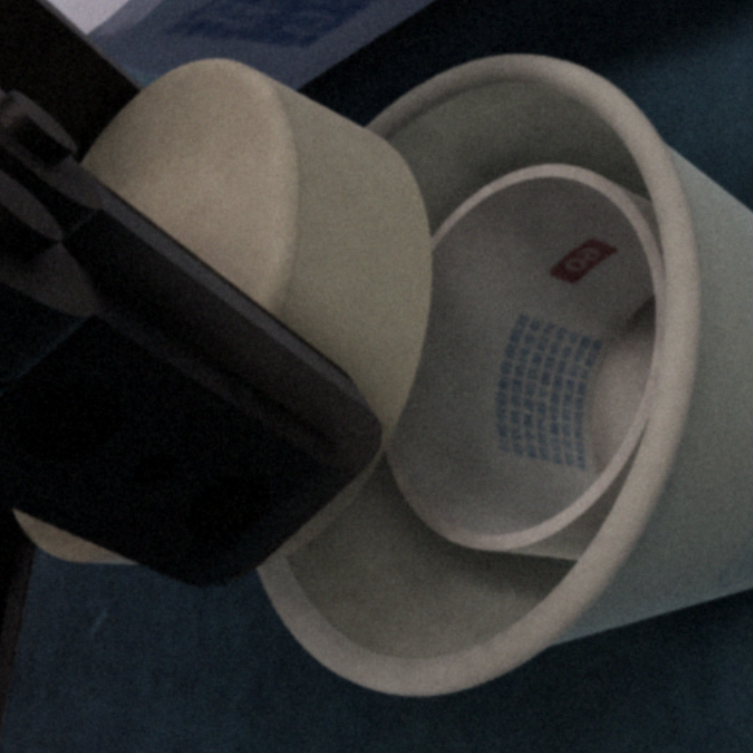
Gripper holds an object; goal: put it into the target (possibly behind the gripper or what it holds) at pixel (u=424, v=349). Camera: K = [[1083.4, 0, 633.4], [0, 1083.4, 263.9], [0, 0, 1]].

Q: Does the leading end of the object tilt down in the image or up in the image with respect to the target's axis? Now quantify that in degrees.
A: 0.8 degrees down
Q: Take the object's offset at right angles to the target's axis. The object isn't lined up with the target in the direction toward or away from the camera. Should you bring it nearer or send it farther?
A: Nearer
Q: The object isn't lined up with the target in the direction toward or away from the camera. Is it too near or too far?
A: Too far
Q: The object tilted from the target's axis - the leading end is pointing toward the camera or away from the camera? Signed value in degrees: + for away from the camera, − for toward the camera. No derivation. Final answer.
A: -0.2
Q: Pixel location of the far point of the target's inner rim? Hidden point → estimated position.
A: (266, 309)
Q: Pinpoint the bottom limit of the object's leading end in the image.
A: (206, 559)
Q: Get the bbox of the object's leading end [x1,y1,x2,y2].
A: [152, 126, 434, 568]
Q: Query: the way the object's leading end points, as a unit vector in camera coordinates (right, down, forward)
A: [0.61, 0.28, 0.74]
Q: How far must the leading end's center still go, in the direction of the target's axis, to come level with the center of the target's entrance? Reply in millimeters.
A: 7.9 mm
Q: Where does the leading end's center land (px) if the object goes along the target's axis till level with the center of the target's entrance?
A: (333, 350)
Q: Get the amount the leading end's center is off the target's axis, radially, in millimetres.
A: 16.9
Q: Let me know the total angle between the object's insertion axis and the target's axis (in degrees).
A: 0.8
